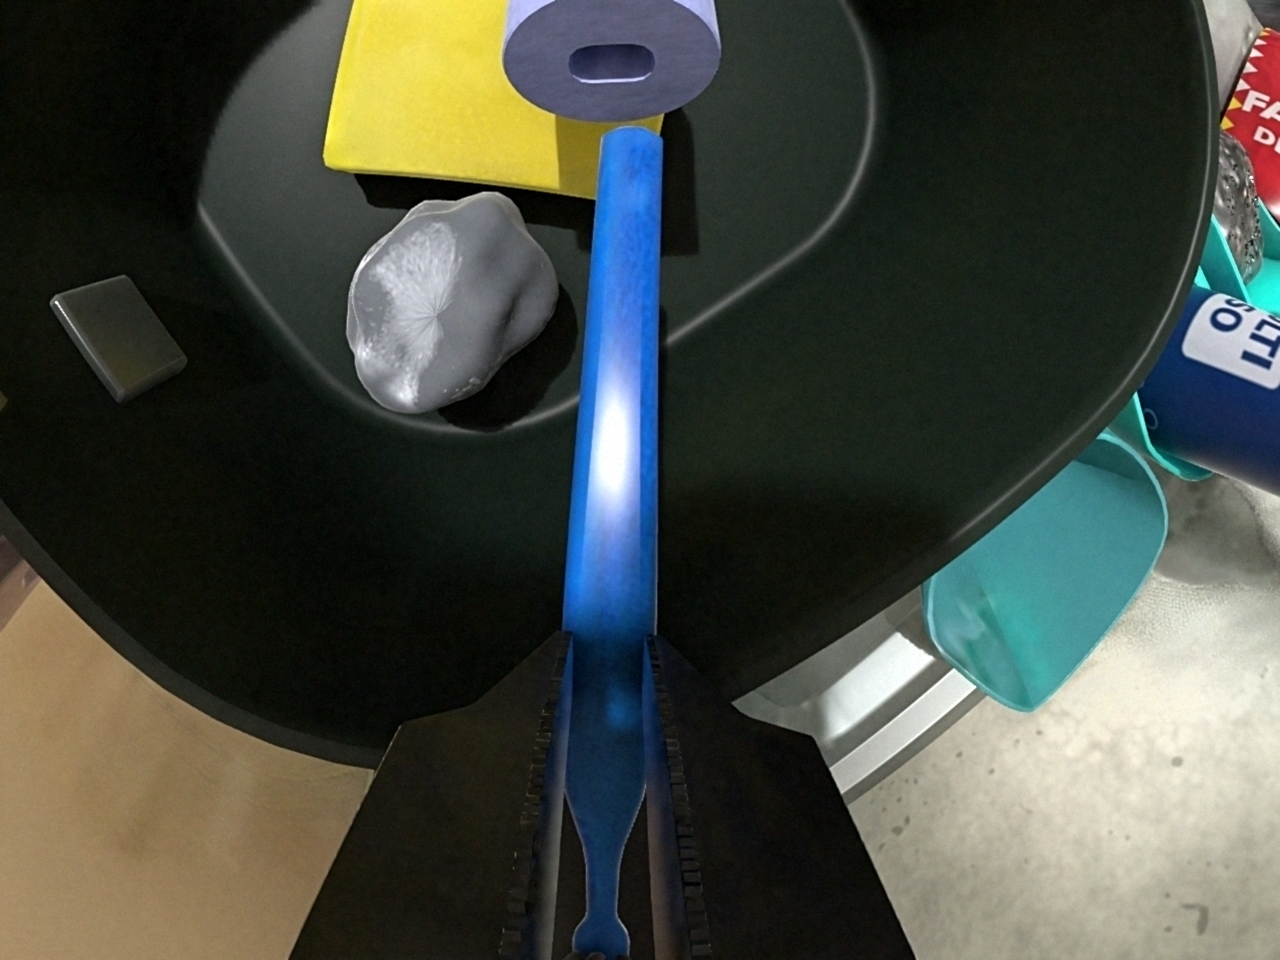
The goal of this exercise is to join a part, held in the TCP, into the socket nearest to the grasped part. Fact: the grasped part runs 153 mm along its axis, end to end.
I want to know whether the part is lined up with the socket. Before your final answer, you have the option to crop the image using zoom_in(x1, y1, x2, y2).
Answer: zoom_in(440, 0, 850, 410)
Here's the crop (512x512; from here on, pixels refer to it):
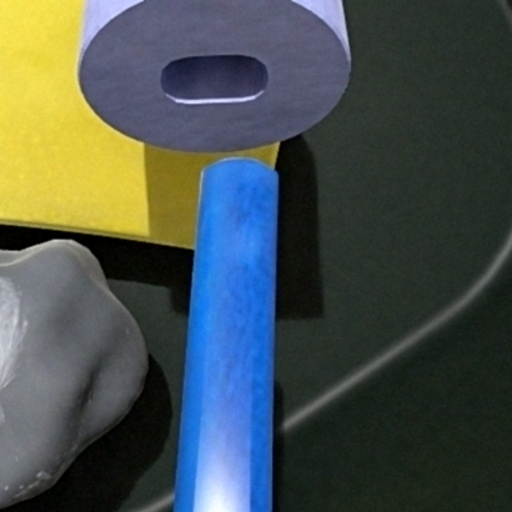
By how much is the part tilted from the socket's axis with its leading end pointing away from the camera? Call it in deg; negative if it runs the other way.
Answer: -4
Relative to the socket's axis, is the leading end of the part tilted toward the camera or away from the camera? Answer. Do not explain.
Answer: toward
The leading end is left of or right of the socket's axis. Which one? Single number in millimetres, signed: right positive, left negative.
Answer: +2.8
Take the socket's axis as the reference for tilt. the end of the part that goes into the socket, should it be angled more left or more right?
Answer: left
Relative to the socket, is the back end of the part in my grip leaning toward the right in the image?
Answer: No
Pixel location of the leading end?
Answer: (240, 165)
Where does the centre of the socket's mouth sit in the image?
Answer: (214, 79)
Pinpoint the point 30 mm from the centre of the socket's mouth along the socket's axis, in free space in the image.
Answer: (219, 281)
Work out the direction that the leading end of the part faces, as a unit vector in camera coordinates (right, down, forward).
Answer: [0.04, -1.00, -0.04]
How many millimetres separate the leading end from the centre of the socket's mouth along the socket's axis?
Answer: 13.8 mm
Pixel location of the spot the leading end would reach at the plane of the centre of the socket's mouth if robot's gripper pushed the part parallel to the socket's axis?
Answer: (236, 81)
